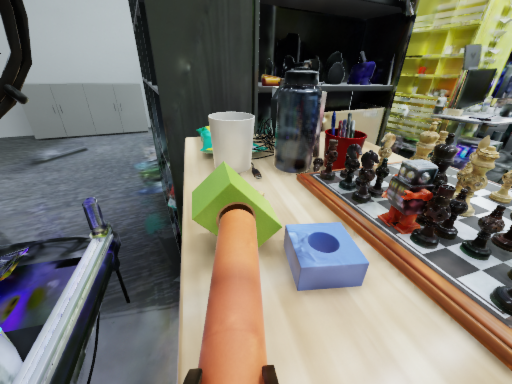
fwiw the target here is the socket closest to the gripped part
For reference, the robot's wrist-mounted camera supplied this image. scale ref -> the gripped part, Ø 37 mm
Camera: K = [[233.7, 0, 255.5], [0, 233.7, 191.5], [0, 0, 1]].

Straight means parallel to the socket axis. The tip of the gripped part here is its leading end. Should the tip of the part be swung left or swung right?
It should be swung left.
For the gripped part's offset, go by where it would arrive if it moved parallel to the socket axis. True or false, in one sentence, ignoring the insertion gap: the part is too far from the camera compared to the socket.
False, it is not too far from the camera.
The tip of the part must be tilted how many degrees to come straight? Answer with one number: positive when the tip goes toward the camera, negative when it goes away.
+3°
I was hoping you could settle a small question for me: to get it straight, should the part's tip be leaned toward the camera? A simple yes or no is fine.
Yes
